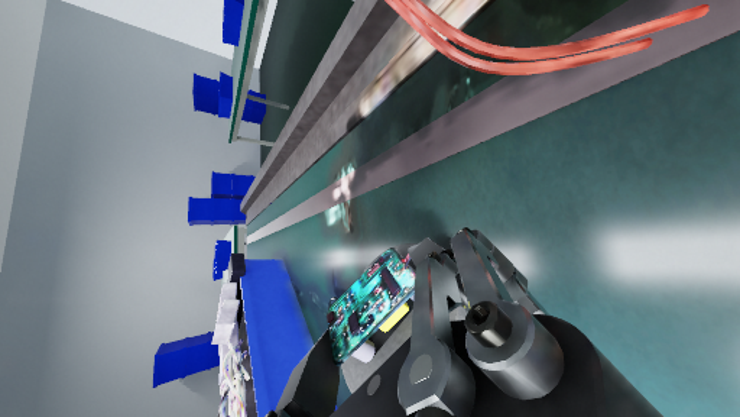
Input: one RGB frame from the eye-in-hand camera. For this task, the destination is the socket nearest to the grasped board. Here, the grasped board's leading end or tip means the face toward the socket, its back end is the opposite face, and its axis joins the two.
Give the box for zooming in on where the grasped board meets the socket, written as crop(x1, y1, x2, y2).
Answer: crop(340, 200, 530, 390)
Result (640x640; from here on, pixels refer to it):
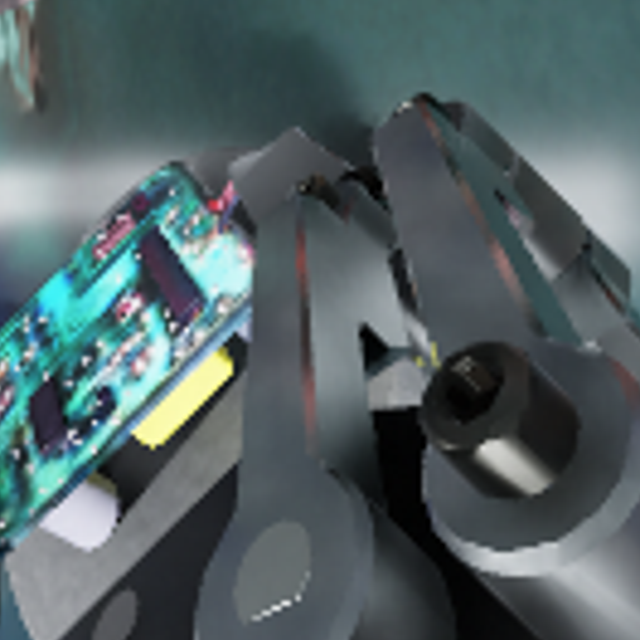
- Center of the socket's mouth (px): [160, 376]
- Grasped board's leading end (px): [169, 388]
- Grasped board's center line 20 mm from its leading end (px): [98, 336]
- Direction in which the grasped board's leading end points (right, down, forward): [0.66, 0.64, 0.39]
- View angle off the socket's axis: 48°
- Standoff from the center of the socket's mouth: 0.0072 m
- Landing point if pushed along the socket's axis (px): [195, 401]
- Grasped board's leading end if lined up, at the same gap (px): [135, 364]

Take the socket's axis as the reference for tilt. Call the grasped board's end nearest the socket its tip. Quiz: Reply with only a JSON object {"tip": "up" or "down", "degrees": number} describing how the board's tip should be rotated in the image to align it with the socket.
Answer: {"tip": "up", "degrees": 8}

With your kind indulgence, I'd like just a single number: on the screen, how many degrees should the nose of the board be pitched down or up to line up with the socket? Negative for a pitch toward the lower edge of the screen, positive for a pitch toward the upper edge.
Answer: +8°

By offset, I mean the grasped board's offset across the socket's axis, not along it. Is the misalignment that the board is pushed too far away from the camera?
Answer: No

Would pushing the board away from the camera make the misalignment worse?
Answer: No
